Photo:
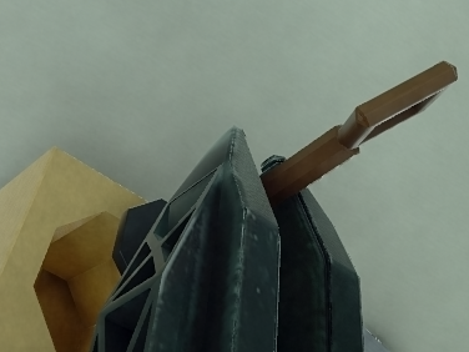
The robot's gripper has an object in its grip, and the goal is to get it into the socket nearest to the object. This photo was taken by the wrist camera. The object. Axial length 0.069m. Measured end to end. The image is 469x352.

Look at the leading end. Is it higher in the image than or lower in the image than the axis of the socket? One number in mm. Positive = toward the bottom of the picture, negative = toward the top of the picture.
-0.3
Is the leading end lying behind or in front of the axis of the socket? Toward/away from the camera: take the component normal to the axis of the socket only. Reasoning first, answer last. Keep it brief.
Leading end at (164, 263), socket at (108, 290)
Gap along the axis ≈ 7.6 mm
Pushed straight in, it lands at (143, 272)
Its miss has a component of 39.5 px away from the viewer
Scale that way ≈ 4.18 px/mm
Offset = 39.5 / 4.18 = 9.4 mm
Answer: behind
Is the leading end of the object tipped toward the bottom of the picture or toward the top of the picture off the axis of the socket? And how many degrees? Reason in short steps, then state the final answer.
Leading end at (164, 263)
50 mm back along its center line: (353, 135)
If it were straight, that would be at (350, 179)
The difference has a component of 40.3 px toward the top of the picture
At about 6.64 px/mm, that's 40.3 / 6.64 = 6.1 mm
Its tail end leans asin(6.1 / 50) = 7° that way, so its leading end points toward the bottom of the picture
Answer: down, 7 deg
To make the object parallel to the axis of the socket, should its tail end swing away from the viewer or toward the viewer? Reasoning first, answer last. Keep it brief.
Leading end at (164, 263)
50 mm back along its center line: (353, 135)
If it were straight, that would be at (350, 179)
The difference has a component of 26.4 px away from the viewer
At about 3.8 px/mm, that's 26.4 / 3.8 = 6.9 mm
Its tail end leans asin(6.9 / 50) = 8° that way, so its leading end points toward the viewer
Answer: toward
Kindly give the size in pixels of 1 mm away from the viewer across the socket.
4.4
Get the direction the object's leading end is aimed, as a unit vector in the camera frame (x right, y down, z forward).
[-0.62, 0.57, 0.54]
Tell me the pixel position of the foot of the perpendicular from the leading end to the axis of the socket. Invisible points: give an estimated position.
(128, 281)
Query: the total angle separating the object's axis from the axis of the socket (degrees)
11 deg
